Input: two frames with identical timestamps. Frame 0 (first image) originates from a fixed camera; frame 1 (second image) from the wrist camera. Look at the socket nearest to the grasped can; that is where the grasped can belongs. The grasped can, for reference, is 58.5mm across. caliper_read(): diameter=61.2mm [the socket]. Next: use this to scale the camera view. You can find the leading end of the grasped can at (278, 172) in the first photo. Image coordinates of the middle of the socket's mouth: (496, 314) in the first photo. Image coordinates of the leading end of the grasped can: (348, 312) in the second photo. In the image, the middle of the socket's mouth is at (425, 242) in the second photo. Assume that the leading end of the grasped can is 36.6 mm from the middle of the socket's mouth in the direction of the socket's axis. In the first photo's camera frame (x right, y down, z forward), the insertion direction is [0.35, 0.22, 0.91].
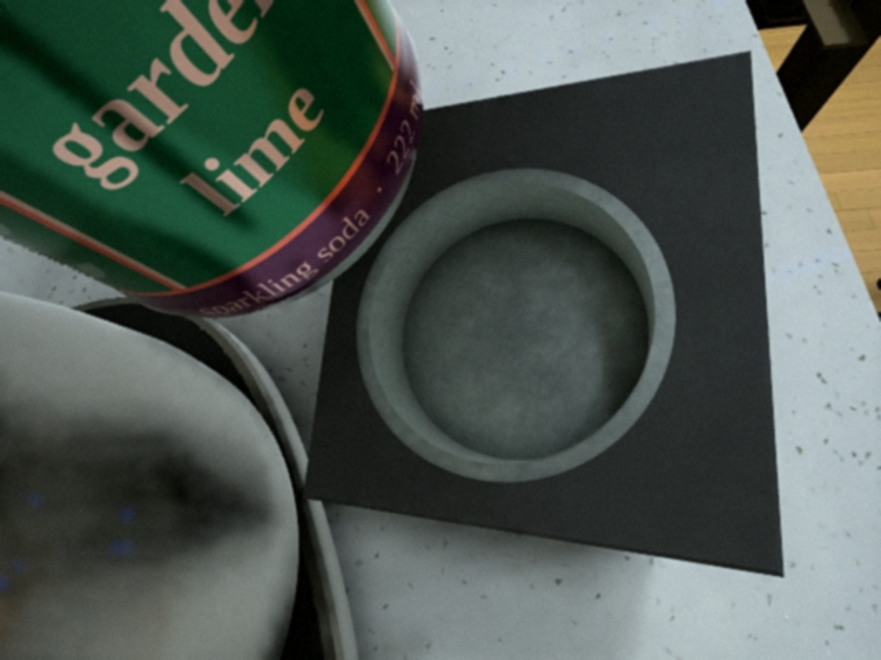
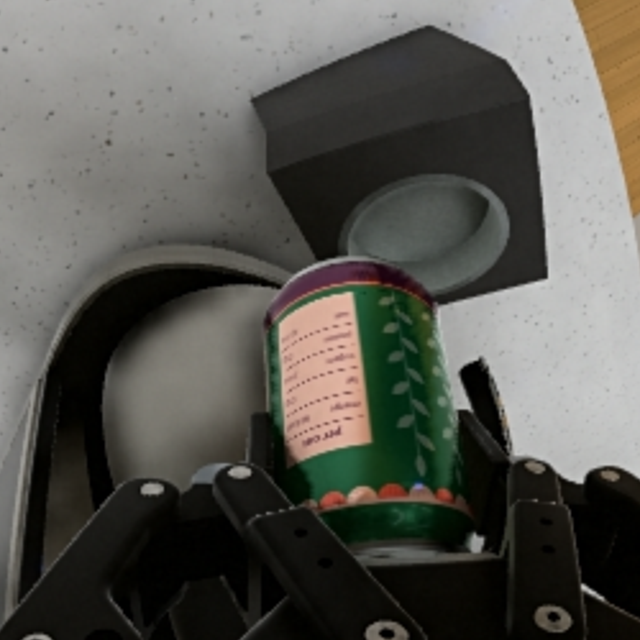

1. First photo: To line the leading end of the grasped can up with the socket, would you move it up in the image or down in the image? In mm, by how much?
Down, 18 mm
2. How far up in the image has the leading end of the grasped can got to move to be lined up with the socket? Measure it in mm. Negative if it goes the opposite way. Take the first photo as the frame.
-18
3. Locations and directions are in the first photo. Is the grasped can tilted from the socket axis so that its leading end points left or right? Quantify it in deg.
Left, 2 deg
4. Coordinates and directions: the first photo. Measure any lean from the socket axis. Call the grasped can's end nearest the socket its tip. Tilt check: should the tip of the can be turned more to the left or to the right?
right
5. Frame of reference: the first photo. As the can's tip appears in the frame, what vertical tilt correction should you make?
Tip tilted up
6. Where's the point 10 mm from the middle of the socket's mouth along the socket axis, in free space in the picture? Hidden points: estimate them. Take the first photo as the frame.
(484, 301)
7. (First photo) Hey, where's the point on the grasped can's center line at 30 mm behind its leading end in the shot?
(111, 9)
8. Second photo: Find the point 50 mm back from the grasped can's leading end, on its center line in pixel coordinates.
(363, 441)
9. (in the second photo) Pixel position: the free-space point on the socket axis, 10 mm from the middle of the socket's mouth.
(430, 261)
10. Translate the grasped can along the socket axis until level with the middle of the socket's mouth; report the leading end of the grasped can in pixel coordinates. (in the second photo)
(339, 236)
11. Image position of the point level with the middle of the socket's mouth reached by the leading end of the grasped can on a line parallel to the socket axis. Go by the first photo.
(379, 252)
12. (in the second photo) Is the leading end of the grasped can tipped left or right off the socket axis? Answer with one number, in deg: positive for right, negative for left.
-1
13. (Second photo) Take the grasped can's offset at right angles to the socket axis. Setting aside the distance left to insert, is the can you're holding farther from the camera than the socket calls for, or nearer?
Nearer
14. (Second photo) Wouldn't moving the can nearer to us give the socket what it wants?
No
